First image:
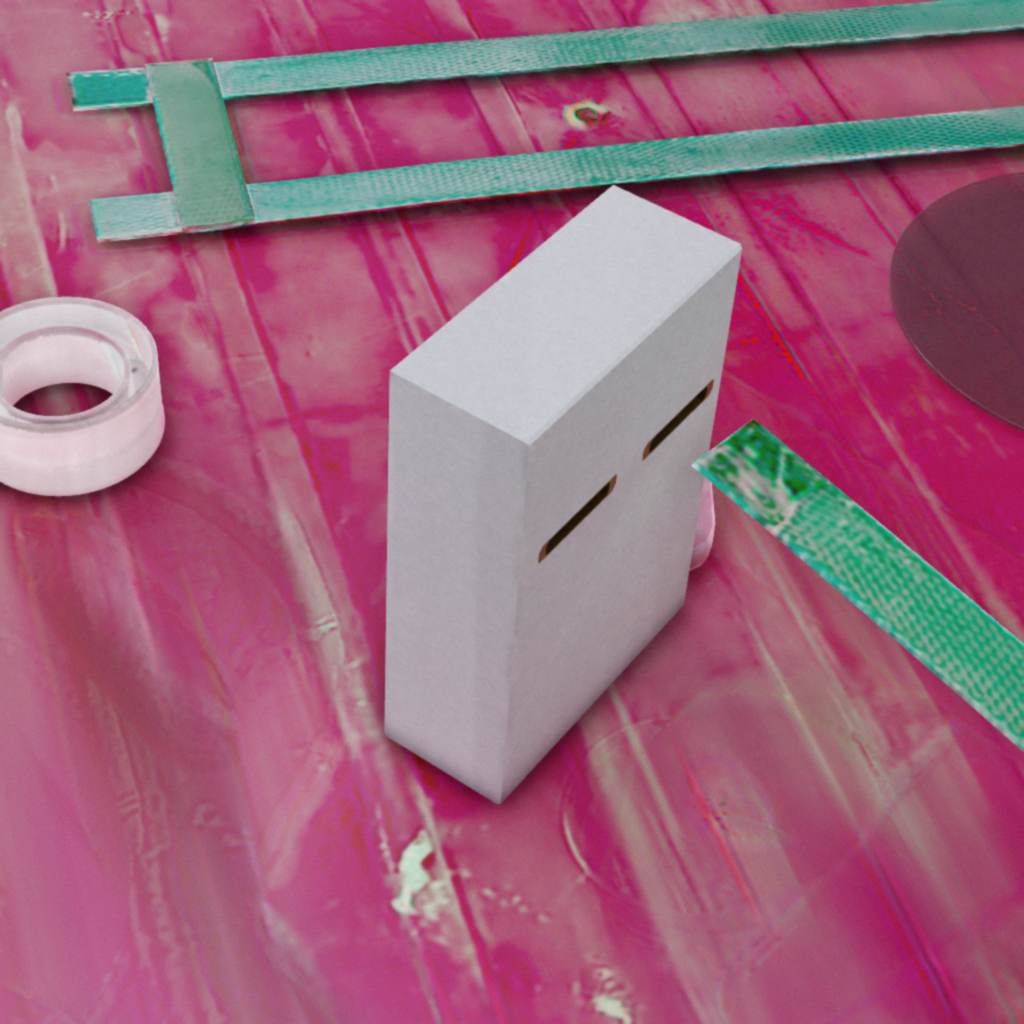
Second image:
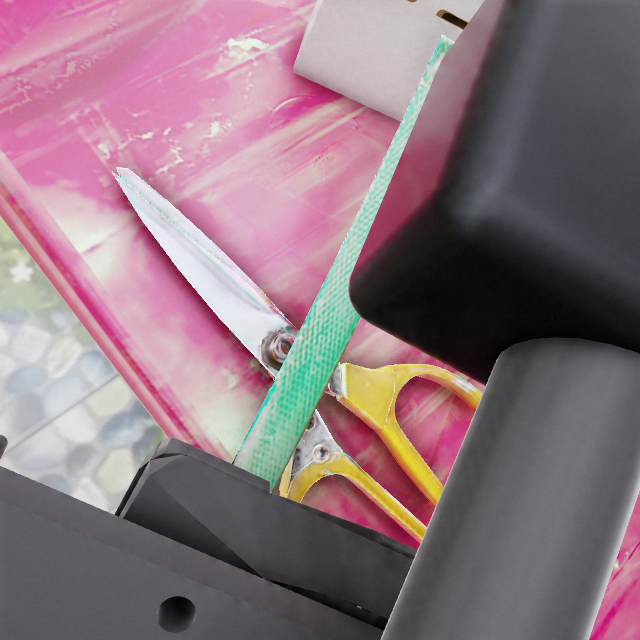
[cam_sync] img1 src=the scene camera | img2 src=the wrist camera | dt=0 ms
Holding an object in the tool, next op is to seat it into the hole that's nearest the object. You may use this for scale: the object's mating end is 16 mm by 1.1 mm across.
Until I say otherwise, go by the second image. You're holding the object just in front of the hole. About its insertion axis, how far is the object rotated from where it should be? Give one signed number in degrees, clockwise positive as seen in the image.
-3°
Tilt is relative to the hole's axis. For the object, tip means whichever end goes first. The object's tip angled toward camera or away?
toward
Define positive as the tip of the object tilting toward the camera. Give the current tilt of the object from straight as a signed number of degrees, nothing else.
7
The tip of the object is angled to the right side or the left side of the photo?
It is angled to the right side.
